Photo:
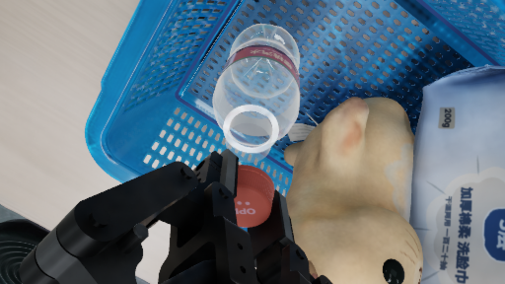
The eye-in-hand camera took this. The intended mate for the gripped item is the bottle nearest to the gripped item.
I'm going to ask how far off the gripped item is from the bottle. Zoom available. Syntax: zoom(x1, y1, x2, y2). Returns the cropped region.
zoom(150, 70, 330, 250)
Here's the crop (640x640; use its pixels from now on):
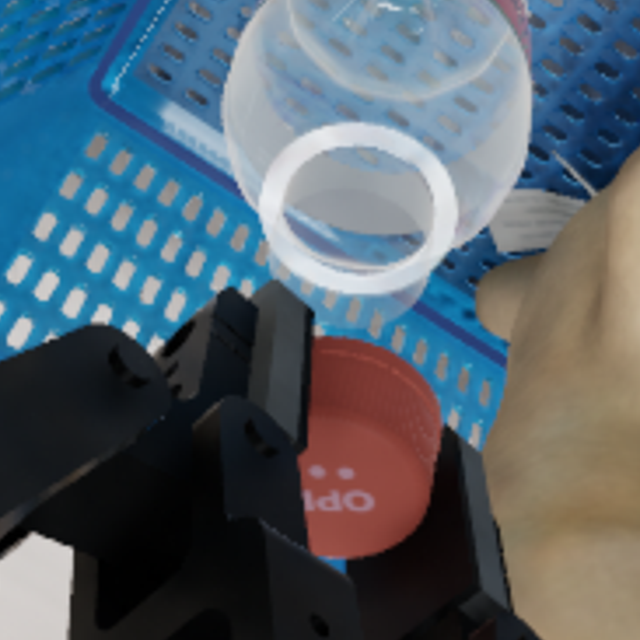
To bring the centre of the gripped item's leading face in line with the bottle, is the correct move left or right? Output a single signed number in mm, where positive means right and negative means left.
-2.9
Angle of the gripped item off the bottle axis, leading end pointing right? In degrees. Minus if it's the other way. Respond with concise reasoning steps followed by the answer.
Leading end at [341, 414]
10 mm back along its center line: [329, 464]
If it were straight, that would be at [333, 459]
The difference has a component of 2.6 px left
At about 7.36 px/mm, that's 2.6 / 7.36 = 0.4 mm
Its back end leans asin(0.4 / 10) = 2° that way, so its leading end points right
So: 2
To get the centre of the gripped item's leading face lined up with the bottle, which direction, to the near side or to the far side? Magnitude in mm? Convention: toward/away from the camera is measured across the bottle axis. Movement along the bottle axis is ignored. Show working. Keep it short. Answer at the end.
Leading end at [341, 414], bottle at [357, 214]
Gap along the axis ≈ 37.8 mm
Pushed straight on, it lands at [364, 277]
Its miss has a component of 61.0 px to the far side
Scale that way ≈ 5.28 px/mm
Offset = 61.0 / 5.28 = 11.6 mm
So: Near side, 11.6 mm
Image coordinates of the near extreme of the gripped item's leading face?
[355, 337]
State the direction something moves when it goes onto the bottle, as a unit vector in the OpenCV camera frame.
[0.09, -0.50, 0.86]
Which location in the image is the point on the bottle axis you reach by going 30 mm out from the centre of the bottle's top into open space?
[338, 314]
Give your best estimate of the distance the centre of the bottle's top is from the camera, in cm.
22.0 cm
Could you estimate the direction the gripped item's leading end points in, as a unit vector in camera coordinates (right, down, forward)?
[0.14, -0.58, 0.80]
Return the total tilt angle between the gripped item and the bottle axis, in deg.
6°
